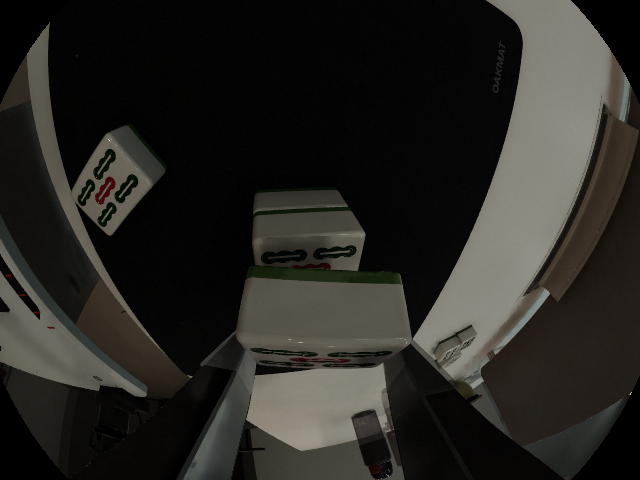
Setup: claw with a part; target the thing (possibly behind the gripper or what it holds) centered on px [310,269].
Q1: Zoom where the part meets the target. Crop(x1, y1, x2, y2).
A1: crop(190, 150, 430, 390)
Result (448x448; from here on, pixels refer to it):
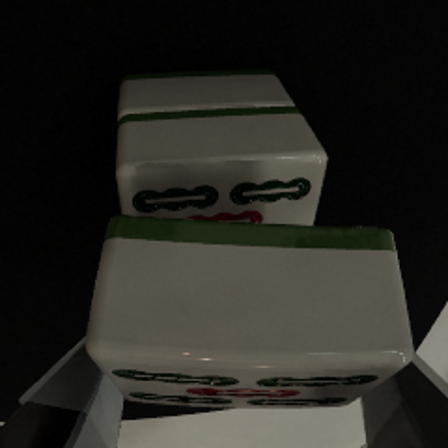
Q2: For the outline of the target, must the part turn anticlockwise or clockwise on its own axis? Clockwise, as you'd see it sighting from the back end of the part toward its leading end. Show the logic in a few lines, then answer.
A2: Across its leading end, its midline runs from (121, 263) to (365, 274)
Matched to the target, that would run from (121, 261) to (364, 275)
So it's rolled about 2° anticlockwise
Final answer: Clockwise
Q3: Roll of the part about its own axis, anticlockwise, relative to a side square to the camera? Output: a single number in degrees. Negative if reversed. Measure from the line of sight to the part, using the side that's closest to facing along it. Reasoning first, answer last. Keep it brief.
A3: Across its leading end, its midline runs from (121, 263) to (365, 274)
Square to the camera, that would run from (123, 268) to (368, 269)
So it's rolled about 5° clockwise
Final answer: -5
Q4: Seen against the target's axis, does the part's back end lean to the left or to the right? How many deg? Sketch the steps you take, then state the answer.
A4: Leading end at (245, 271)
20 mm back along its center line: (245, 382)
If it were straight, that would be at (274, 370)
The difference has a component of 32.0 px to the left
At about 6.57 px/mm, that's 32.0 / 6.57 = 4.9 mm
Its back end leans asin(4.9 / 20) = 14° that way, so its leading end points to the right
Final answer: Left, 14 degrees
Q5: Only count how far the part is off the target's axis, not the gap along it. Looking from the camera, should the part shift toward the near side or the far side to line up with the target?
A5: Far side
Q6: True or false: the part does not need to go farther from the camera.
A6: False
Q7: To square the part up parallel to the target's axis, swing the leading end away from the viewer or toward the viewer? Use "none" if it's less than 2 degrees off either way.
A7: Away
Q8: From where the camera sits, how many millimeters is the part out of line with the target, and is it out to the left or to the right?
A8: 1.3 mm, to the right
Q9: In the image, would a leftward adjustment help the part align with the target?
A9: Yes
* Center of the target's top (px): (225, 222)
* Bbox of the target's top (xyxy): [118, 155, 333, 278]
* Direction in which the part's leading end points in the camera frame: [0.01, -0.76, 0.65]
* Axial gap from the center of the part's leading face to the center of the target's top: 19.7 mm
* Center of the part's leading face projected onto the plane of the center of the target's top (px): (225, 199)
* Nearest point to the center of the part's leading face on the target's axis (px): (244, 293)
